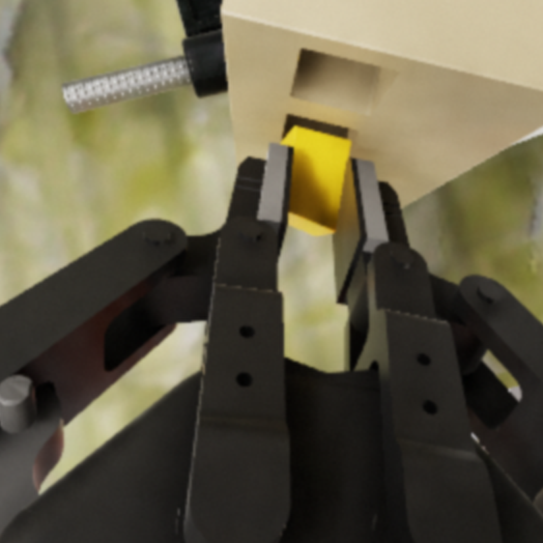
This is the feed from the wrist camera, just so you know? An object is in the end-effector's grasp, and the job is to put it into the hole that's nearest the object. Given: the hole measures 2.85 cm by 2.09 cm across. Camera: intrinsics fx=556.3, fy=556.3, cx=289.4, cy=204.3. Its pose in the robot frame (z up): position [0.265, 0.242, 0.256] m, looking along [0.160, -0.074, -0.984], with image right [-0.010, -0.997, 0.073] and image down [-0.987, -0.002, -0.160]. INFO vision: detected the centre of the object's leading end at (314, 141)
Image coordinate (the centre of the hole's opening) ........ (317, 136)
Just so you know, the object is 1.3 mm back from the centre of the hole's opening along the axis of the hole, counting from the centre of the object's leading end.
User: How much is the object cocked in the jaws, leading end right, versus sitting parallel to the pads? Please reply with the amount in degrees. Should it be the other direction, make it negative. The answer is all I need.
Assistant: +2.2
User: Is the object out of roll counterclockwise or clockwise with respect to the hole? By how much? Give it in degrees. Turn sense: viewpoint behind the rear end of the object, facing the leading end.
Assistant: 7.7° clockwise
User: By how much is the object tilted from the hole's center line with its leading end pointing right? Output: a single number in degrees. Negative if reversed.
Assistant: -0.7
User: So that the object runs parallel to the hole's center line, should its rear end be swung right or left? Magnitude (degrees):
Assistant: 0.7° left
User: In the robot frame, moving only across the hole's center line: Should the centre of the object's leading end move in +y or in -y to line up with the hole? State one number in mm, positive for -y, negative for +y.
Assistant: +0.5
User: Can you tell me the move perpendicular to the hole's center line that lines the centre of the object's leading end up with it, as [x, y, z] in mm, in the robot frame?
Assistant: [-0.1, -0.5, 1.7]
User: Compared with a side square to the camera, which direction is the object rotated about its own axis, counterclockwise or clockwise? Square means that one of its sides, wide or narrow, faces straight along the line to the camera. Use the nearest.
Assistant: Clockwise
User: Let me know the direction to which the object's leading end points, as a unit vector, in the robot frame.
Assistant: [0.98, -0.21, 0.03]
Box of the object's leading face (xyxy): [279, 125, 352, 156]
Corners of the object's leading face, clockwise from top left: (295, 125), (352, 139), (329, 156), (279, 143)
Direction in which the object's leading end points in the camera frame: [0.20, -0.97, 0.14]
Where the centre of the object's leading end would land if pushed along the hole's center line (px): (314, 137)
